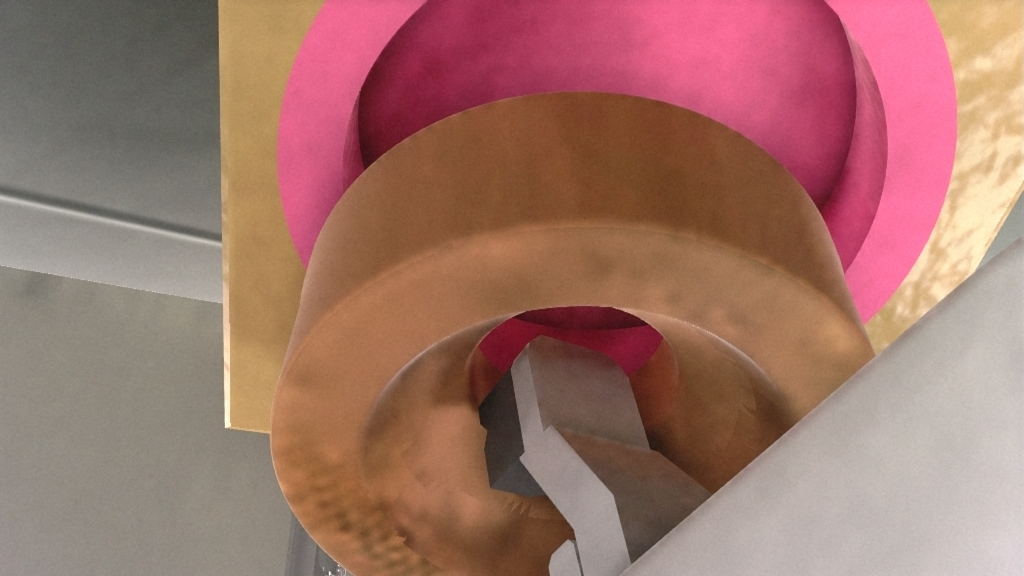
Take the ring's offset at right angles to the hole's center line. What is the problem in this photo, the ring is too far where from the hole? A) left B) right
A
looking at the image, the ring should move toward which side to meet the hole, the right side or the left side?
the right side
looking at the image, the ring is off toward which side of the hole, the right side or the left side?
the left side
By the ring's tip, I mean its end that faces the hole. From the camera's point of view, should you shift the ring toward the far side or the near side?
The near side
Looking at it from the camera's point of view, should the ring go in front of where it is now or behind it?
front
